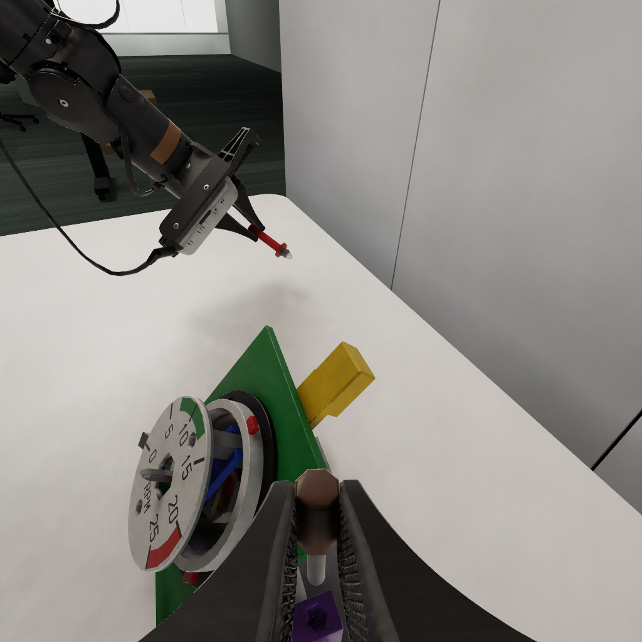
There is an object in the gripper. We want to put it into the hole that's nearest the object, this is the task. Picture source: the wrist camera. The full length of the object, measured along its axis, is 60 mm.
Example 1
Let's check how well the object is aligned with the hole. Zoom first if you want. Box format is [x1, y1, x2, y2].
[250, 512, 380, 642]
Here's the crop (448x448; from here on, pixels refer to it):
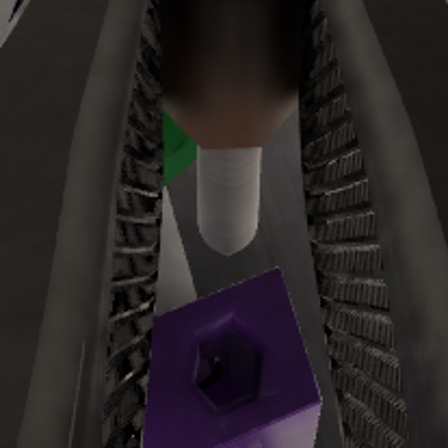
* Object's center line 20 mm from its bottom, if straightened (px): [229, 169]
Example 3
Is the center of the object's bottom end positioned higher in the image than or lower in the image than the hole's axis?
Higher
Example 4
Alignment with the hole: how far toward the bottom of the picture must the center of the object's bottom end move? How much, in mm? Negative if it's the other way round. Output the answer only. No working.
3
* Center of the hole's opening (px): [223, 363]
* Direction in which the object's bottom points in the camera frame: [-0.01, 0.82, 0.58]
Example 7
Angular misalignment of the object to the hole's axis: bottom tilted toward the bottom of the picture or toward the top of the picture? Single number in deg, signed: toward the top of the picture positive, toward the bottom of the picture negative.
-4
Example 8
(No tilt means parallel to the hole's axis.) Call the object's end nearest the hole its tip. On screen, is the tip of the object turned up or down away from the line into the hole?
down
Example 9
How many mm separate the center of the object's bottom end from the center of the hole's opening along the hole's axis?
Hard to tell when looking along the axis: about 15 to 35 mm. A look from the side would help.
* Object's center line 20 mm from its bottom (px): [228, 154]
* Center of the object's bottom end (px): [227, 244]
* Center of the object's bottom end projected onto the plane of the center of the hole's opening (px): [225, 333]
